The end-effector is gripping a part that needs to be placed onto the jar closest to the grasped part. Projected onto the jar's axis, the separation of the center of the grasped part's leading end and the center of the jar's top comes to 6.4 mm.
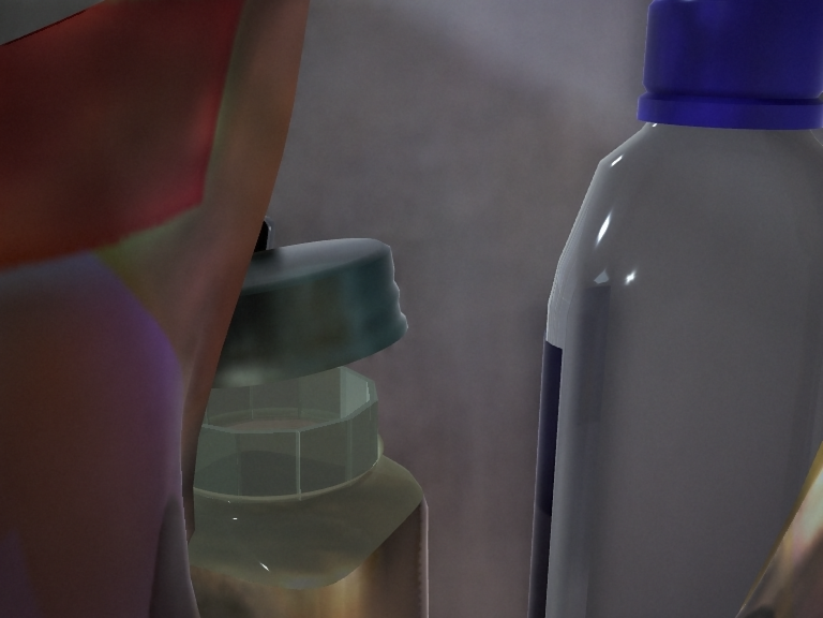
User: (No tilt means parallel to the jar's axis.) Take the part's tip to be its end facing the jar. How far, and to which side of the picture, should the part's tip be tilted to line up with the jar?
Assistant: 11° to the left
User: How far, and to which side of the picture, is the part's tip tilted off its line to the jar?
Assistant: 11° to the right
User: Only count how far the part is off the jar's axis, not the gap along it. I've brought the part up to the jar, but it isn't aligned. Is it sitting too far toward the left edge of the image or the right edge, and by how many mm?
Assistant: The right edge, 3.4 mm
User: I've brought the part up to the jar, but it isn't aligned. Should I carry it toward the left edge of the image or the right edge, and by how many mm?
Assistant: The left edge, 3.4 mm
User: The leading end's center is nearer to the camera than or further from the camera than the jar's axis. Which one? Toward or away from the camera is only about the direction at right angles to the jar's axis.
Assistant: Further
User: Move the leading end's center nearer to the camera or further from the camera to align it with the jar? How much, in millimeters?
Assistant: Nearer, 5.8 mm
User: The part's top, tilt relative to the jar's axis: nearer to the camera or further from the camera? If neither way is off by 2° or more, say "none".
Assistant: Further
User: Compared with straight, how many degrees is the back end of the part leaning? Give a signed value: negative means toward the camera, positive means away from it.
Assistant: +4°
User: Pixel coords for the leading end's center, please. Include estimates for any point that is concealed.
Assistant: (289, 348)
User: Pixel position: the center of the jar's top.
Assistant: (271, 392)
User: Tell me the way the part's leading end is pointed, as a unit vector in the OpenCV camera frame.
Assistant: [0.17, 0.96, 0.22]
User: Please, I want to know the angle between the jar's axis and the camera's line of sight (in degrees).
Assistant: 70°
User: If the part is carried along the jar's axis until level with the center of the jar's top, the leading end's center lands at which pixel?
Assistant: (290, 381)
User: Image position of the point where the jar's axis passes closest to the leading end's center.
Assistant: (270, 358)
